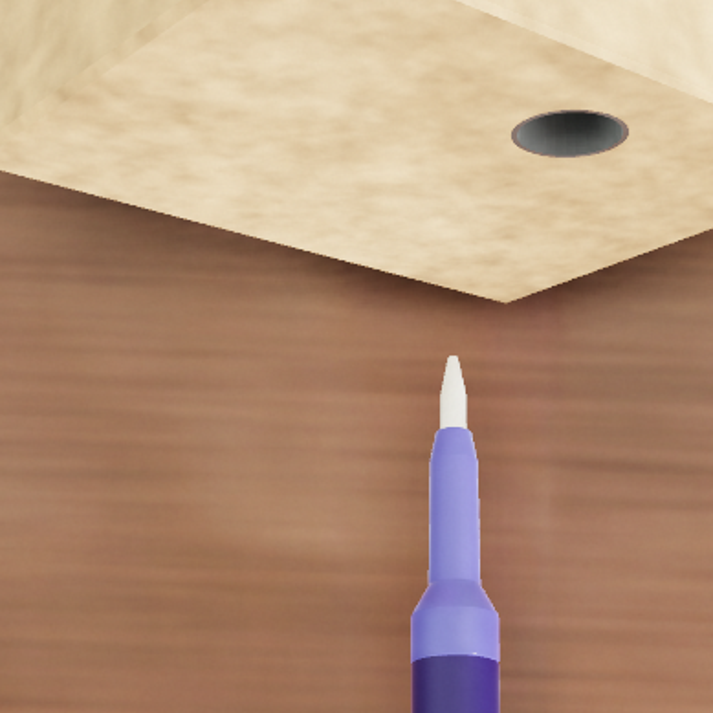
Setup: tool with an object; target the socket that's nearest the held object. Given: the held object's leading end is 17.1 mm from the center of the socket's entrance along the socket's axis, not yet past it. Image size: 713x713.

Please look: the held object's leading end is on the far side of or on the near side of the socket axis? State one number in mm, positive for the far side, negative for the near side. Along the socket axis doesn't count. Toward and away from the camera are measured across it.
-6.2
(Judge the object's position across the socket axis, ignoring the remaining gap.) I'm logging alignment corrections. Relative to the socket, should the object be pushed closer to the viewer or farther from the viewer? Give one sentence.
It should be pushed farther from the viewer.
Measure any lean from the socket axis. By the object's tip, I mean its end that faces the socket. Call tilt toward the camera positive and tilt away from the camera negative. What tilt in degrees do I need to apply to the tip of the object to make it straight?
+7°
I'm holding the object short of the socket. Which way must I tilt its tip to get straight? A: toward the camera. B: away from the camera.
A
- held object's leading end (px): (453, 357)
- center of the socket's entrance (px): (569, 134)
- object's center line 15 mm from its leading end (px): (454, 585)
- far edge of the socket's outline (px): (568, 155)
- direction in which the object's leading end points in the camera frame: [0.00, -0.97, 0.22]
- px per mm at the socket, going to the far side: 6.0
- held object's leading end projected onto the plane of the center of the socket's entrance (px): (451, 97)
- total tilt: 7°
